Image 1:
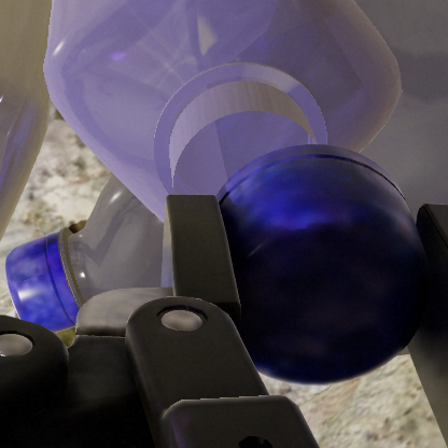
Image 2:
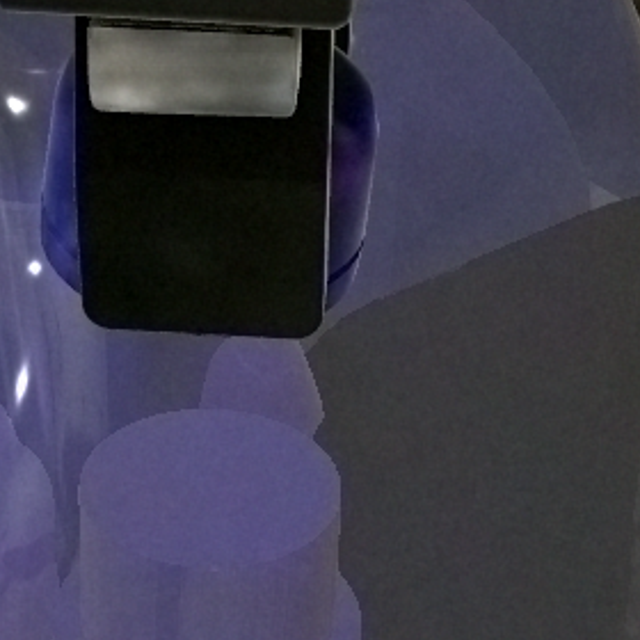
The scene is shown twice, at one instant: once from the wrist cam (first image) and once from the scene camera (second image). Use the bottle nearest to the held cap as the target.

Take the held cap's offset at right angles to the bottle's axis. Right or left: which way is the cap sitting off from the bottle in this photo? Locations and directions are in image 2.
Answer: left
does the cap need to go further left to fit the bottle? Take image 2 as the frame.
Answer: no
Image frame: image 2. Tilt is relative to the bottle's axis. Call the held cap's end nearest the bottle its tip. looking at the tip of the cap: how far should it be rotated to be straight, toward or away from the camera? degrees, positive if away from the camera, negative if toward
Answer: -2°
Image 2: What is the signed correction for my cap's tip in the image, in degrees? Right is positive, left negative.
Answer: 5°
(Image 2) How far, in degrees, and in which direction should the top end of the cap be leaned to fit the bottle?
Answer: 5° to the left
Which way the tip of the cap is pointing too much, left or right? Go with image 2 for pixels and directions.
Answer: It points too much to the left.
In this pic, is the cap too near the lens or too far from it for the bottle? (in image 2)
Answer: Too far
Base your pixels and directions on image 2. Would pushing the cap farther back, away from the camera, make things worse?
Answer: Yes
